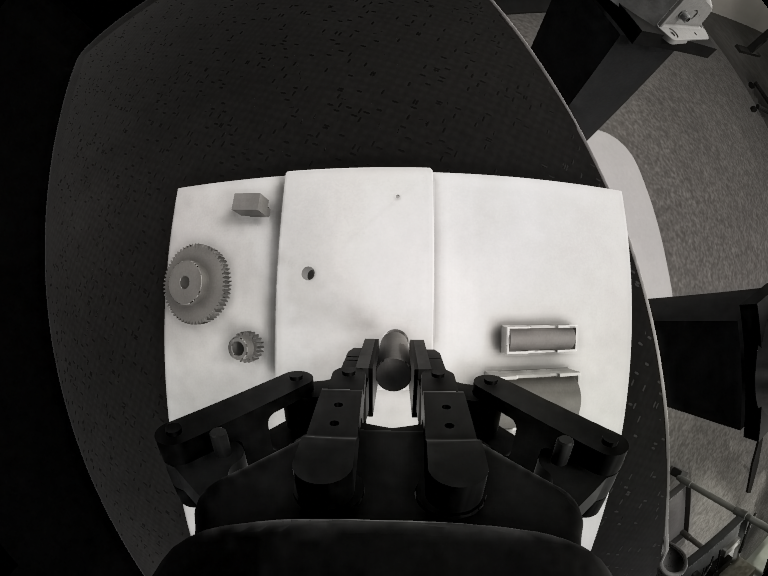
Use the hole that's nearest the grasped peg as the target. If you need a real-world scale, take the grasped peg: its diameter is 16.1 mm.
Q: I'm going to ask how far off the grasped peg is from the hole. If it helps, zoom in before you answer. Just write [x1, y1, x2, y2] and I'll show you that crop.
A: [350, 300, 450, 400]
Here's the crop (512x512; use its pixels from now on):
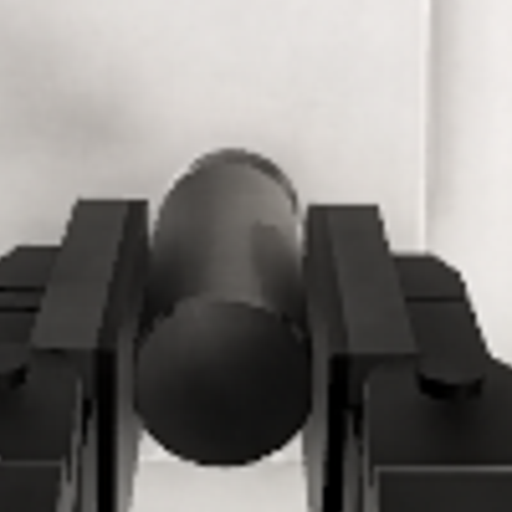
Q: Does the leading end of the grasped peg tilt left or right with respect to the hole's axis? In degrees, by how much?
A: Left, 1°
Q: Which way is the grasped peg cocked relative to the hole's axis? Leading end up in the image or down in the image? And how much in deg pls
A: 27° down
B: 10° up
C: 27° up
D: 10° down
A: B
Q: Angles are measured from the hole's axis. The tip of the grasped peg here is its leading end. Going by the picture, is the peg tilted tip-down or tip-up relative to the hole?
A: tip-up
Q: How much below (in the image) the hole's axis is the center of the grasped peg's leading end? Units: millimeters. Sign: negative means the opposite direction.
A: 0
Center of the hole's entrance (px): (230,217)
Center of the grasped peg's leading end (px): (226,230)
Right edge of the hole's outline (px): (298,217)
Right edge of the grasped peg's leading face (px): (298,230)
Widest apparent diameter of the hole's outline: 135 px
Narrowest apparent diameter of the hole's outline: 133 px
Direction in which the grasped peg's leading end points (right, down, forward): [0.04, -0.09, 0.99]
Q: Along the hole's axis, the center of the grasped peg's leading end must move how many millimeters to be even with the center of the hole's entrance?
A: Hard to tell from nearly end-on: probably 4 to 25 mm. A side view would settle it.
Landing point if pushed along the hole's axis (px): (231,215)
